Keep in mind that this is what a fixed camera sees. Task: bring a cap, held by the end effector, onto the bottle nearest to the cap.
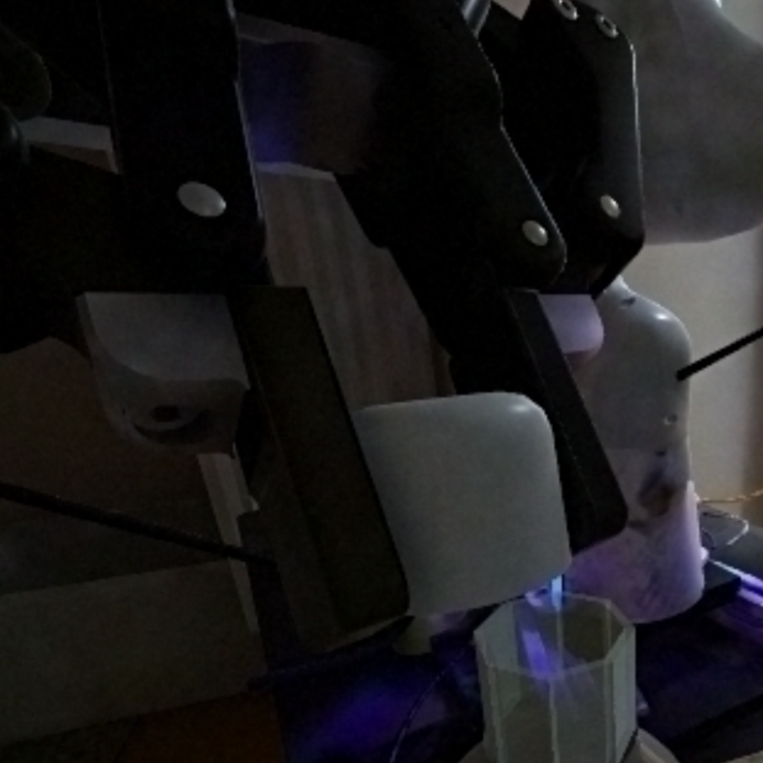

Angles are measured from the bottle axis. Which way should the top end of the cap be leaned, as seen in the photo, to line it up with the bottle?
Right

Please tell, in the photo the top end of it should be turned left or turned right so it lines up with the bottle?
right

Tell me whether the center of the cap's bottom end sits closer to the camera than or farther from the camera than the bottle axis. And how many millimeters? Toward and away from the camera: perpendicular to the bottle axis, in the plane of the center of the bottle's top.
Closer, 1 mm

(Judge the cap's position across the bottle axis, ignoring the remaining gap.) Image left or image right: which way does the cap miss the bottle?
Image left

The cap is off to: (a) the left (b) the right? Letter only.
a

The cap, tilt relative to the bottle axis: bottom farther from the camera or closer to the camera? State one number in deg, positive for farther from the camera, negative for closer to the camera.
-10

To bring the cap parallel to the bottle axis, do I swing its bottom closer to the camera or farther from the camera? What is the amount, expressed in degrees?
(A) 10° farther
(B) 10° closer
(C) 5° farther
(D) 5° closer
A
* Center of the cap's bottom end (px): [465, 575]
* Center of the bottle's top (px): [554, 629]
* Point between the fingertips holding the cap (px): [480, 588]
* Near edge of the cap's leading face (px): [458, 613]
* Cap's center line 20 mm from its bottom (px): [440, 426]
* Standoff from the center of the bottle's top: 11 mm
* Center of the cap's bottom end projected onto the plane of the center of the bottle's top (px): [474, 641]
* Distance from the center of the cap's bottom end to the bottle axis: 11 mm
